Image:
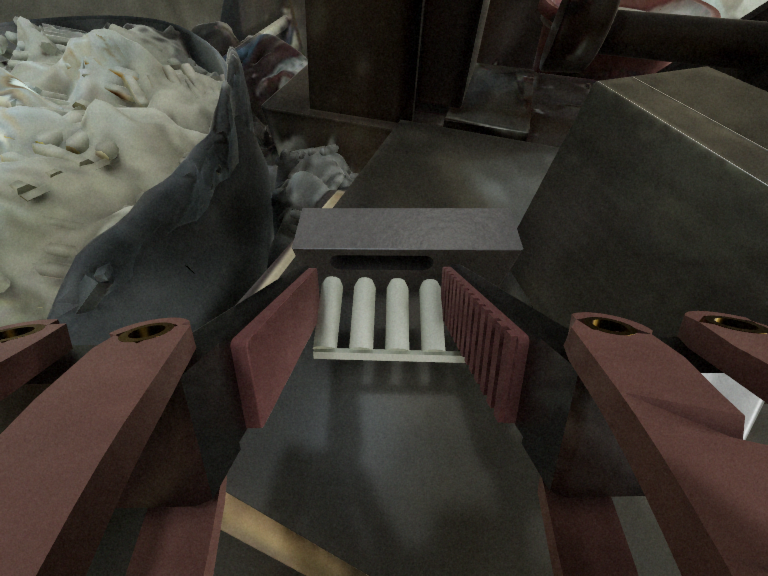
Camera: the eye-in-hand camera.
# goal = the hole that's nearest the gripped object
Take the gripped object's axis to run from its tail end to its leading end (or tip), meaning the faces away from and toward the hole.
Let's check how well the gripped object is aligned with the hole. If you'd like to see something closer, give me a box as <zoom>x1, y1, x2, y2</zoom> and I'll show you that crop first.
<zoom>270, 180, 520, 430</zoom>
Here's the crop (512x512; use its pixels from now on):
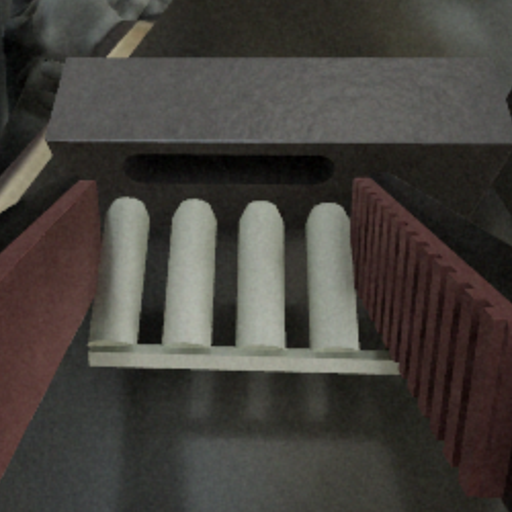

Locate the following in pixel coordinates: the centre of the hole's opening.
(228, 169)

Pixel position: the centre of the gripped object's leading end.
(228, 207)

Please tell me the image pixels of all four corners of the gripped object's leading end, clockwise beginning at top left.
(107, 195), (349, 201), (342, 218), (114, 212)

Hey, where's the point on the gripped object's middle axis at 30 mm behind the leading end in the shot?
(223, 360)

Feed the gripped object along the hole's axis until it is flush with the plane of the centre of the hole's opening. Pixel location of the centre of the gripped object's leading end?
(230, 129)

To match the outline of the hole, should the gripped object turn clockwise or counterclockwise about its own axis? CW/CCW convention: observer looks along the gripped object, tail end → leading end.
counterclockwise

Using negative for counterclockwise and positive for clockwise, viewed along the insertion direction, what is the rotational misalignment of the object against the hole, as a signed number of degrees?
+2°

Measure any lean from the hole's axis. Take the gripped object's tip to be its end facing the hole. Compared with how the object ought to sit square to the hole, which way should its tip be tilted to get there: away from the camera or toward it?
Away from the camera

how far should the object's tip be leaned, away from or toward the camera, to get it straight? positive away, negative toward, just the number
+6°

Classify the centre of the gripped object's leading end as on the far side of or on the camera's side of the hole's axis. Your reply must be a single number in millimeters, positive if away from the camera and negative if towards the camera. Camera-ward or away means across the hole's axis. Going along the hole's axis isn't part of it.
-14.2

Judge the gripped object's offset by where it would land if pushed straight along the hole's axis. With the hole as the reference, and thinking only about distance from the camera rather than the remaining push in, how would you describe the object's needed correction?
Further from the camera

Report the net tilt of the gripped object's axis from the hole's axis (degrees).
6°
